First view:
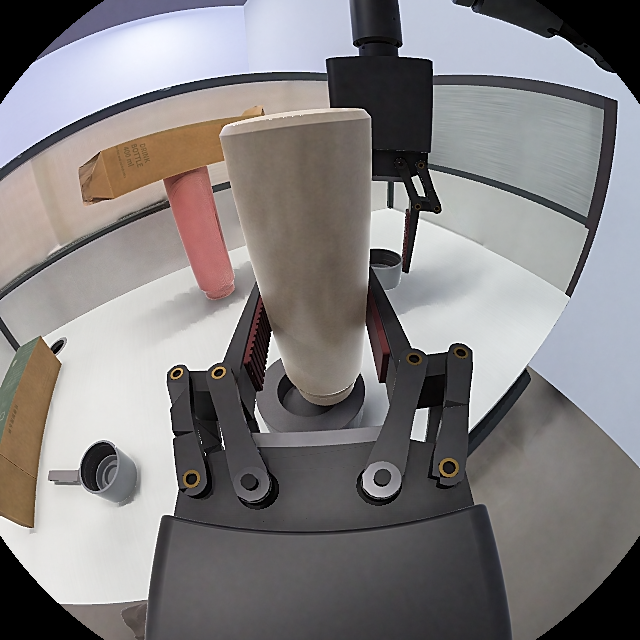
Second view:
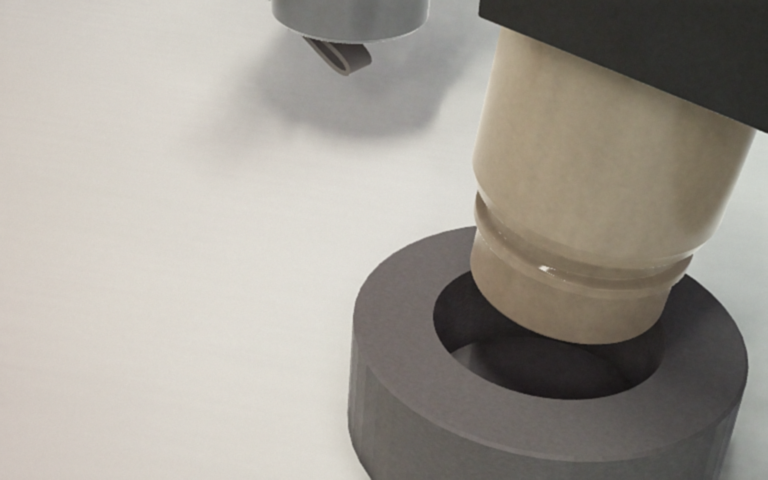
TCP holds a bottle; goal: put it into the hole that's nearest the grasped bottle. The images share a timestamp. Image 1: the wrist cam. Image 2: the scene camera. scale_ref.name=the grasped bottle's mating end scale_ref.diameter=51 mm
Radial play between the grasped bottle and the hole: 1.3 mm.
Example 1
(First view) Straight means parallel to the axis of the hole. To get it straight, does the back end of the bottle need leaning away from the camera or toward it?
Away from the camera
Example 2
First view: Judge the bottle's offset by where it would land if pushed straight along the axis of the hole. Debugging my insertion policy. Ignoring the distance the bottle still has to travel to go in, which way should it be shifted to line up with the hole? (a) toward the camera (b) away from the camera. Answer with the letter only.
a
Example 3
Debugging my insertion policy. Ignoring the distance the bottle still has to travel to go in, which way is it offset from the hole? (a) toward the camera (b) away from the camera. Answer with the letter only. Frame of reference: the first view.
b
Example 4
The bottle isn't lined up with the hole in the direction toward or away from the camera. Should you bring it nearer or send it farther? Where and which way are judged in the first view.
Nearer
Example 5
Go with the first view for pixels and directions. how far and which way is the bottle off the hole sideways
14.0 mm right
